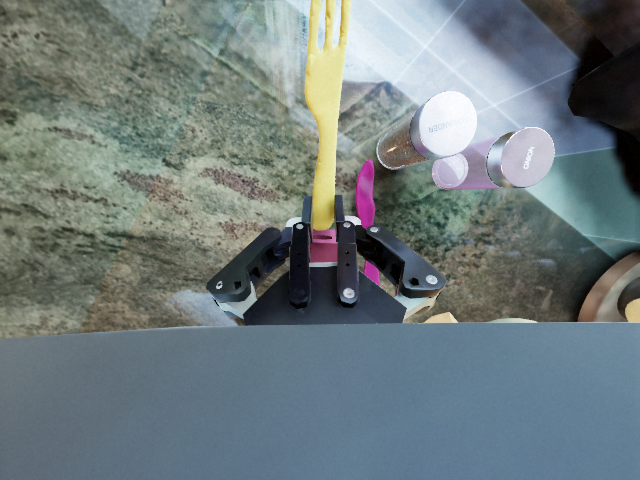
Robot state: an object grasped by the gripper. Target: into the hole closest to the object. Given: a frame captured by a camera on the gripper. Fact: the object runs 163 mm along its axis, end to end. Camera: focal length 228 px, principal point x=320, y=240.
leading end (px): x=321, y=230
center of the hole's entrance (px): x=319, y=237
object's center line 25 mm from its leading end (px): x=321, y=209
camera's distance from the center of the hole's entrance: 21.7 cm
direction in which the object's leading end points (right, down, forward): [-0.02, 0.71, 0.71]
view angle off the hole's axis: 47°
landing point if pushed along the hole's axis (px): x=320, y=232
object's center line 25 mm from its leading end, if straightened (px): x=325, y=209
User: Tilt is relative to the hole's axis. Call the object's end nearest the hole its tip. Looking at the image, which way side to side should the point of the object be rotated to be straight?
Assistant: Left
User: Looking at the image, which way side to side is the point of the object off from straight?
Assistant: Right
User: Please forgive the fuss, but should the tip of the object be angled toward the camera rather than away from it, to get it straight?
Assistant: Yes
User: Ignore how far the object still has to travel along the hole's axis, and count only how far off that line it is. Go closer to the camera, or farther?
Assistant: Closer.
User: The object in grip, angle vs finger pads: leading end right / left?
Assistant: left
